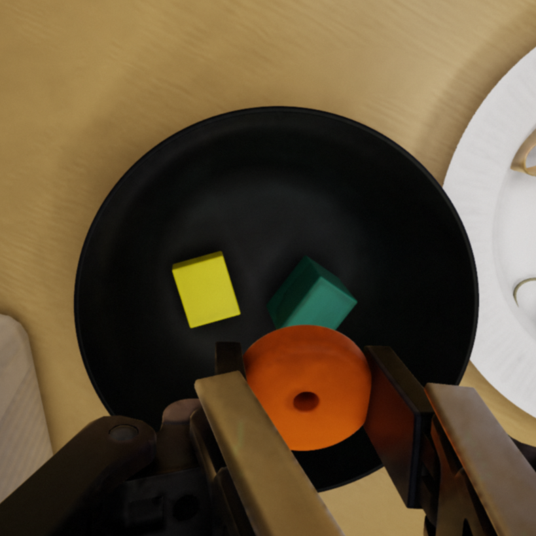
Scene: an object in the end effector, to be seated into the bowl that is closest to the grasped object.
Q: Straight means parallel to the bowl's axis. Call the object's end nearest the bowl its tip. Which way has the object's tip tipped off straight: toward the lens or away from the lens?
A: Toward the lens, by 16°.

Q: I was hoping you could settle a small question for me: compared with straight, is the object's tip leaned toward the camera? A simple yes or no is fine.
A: Yes

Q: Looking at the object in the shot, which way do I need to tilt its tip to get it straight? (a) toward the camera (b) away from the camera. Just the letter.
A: b

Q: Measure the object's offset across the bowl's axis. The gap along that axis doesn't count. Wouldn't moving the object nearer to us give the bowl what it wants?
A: No

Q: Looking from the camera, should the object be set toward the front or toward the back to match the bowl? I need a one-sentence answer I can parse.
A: It should be set toward the back.
